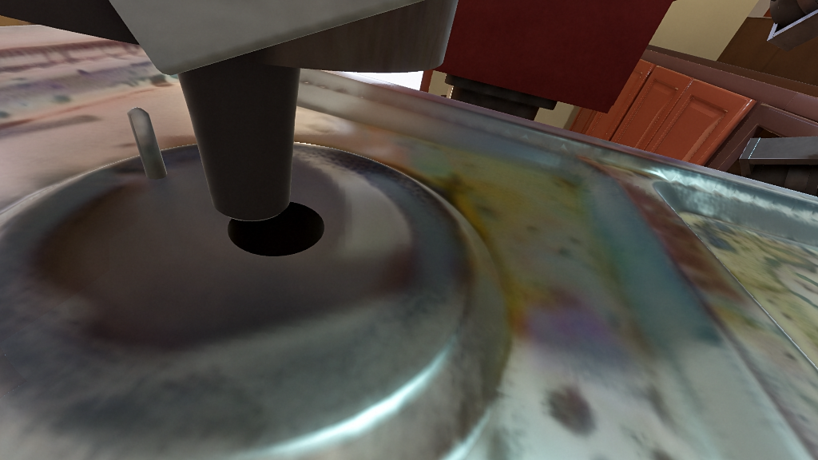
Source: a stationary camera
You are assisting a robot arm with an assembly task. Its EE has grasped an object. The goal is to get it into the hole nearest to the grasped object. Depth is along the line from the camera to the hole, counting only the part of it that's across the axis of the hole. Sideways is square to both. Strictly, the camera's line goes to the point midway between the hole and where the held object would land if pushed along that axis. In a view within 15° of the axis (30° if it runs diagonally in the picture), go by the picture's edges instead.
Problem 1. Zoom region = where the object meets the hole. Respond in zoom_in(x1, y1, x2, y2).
zoom_in(90, 40, 450, 400)
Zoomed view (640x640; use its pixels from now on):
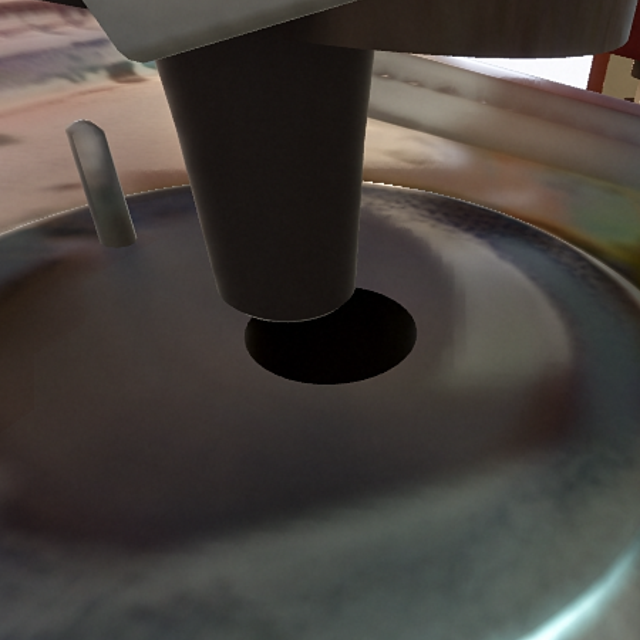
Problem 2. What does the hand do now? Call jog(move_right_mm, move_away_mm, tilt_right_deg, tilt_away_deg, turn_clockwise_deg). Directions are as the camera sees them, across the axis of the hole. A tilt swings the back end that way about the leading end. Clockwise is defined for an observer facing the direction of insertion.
jog(4.9, 2.2, -1, 0, 0)
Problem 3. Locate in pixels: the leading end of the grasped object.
[289, 289]
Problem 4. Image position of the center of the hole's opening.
[334, 330]
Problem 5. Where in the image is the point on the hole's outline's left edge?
[243, 335]
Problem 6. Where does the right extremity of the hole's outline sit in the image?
[416, 325]
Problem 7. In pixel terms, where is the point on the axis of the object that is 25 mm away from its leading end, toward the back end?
[271, 67]
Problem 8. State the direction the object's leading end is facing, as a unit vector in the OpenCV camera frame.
[-0.21, 0.78, 0.58]
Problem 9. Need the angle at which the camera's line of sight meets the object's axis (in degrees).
56°
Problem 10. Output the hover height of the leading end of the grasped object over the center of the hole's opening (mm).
8 mm
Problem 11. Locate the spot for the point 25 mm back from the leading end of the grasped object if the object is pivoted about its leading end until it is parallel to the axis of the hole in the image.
[266, 67]
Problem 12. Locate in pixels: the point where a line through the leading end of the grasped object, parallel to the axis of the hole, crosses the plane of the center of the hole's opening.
[295, 343]
